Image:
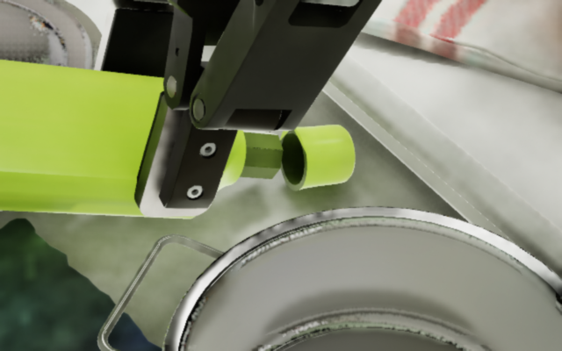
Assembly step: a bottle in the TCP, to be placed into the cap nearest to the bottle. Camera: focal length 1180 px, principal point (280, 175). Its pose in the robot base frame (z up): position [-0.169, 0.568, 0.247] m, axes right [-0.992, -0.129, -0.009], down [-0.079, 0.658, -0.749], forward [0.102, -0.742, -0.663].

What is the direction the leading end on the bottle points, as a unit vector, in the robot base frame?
[-0.80, -0.45, -0.39]

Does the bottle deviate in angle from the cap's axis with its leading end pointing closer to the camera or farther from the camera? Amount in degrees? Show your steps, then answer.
If it were straight, the bottle would be seen about 66° from end-on
It's seen about 60° from end-on
Its back end leans 66 - 60 = 6° closer to the camera, so its leading end points farther from the camera
So: 6° farther

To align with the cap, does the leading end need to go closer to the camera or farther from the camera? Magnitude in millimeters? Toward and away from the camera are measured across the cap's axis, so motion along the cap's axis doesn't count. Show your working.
Leading end at (270, 155), cap at (292, 158)
Gap along the axis ≈ 4.3 mm
Pushed straight in, it lands at (283, 154)
Its miss has a component of 8.8 px farther from the camera
Scale that way ≈ 1.39 px/mm
Offset = 8.8 / 1.39 = 6.3 mm
So: 6.3 mm closer

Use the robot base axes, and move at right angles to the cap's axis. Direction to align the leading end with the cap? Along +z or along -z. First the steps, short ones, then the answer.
Move down in the image ≈ 1.6 mm, along [-0.18, 0.63, -0.76]
Move farther from the camera ≈ -6.3 mm, along [0.50, -0.60, -0.62]
z: 1.6 × -0.76 + -6.3 × -0.62 = 2.7 mm
So: +z

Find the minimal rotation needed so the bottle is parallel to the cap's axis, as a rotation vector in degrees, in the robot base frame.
[-6, 10, 1]

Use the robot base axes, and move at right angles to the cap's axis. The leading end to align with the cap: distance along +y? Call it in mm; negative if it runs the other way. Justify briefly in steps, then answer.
Move down in the image ≈ 1.6 mm, along [-0.18, 0.63, -0.76]
Move farther from the camera ≈ -6.3 mm, along [0.50, -0.60, -0.62]
y: 1.6 × 0.63 + -6.3 × -0.6 = 4.8 mm
So: 4.8

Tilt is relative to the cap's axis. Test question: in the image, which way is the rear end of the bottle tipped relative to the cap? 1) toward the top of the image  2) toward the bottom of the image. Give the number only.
1

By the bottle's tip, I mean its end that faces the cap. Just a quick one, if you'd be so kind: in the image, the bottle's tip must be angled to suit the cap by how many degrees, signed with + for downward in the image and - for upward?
-9°
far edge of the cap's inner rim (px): (281, 159)
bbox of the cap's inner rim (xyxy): [281, 132, 304, 184]
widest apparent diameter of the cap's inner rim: 53 px
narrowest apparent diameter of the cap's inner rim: 23 px
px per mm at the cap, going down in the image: 3.3
